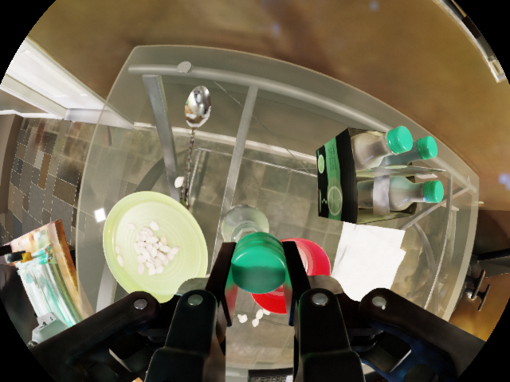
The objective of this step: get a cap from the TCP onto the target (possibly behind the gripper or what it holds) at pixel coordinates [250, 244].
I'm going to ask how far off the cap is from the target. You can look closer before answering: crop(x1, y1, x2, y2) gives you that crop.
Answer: crop(200, 190, 310, 300)
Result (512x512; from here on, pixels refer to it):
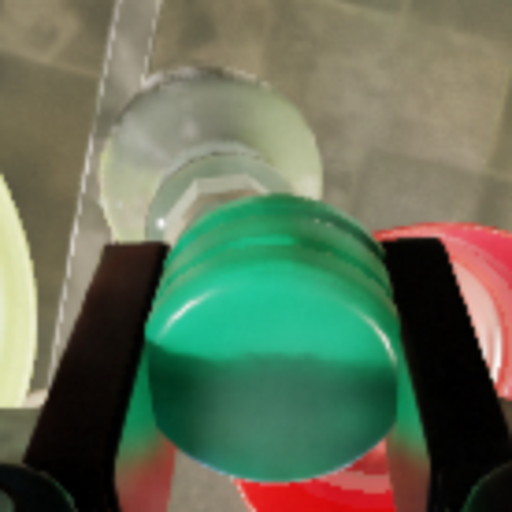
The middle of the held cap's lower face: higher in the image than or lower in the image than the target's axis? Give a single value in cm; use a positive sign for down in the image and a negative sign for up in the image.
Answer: -0.3
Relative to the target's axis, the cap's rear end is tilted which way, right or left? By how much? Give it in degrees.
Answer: 8° left
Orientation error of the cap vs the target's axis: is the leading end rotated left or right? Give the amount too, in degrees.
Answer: 8° right
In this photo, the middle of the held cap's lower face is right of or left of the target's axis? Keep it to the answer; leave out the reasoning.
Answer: Right
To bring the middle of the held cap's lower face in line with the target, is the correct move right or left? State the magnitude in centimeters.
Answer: 0.2 cm left
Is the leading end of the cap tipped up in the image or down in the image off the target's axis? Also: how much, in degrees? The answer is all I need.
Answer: 13° up
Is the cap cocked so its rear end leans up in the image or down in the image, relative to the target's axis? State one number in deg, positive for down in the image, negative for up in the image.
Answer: 13
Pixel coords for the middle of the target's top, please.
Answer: (234, 255)
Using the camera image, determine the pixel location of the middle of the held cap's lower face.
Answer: (277, 300)
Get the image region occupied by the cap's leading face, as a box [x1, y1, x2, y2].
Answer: [158, 191, 396, 396]
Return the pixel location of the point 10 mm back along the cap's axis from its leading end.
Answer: (275, 350)
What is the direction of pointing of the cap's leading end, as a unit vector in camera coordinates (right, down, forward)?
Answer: [0.04, -0.18, 0.98]
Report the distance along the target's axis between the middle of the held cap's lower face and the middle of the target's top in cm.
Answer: Unclear when looking along the axis: roughly 2.3 to 3.7 cm. A side view would settle it.
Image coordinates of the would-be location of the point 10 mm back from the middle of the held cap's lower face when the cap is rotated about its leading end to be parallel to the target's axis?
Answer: (290, 330)
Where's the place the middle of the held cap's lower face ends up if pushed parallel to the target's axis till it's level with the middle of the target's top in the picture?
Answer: (249, 234)
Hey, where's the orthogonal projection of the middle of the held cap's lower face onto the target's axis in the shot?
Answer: (257, 328)
